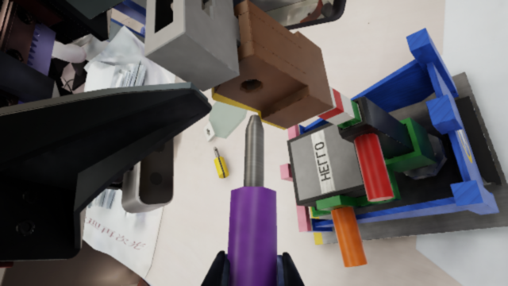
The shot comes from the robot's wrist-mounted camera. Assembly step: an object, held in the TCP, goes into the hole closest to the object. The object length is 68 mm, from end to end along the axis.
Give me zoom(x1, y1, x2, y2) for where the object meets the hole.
zoom(170, 80, 300, 210)
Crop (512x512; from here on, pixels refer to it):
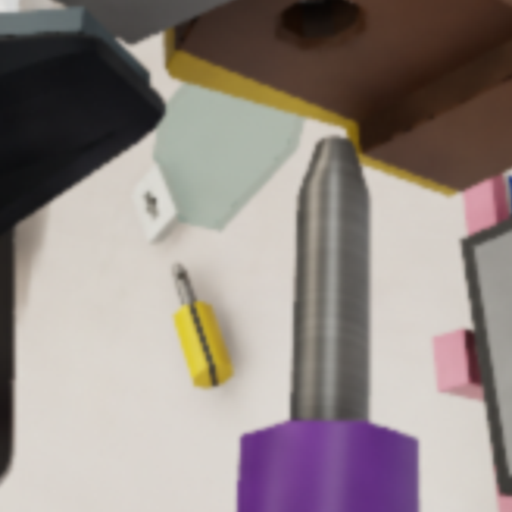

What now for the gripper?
Tilt the object's tail end 6° right and 4° farther from the camera, pivoting on its leading end. Shift the object 4 mm closer to the camera. Then push it straight in.
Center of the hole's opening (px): [320, 22]
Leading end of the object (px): [335, 143]
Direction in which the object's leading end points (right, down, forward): [0.02, -0.90, 0.44]
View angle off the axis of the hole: 58°
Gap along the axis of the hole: 11 mm
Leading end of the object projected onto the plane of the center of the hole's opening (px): [324, 44]
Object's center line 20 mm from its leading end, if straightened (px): [356, 341]
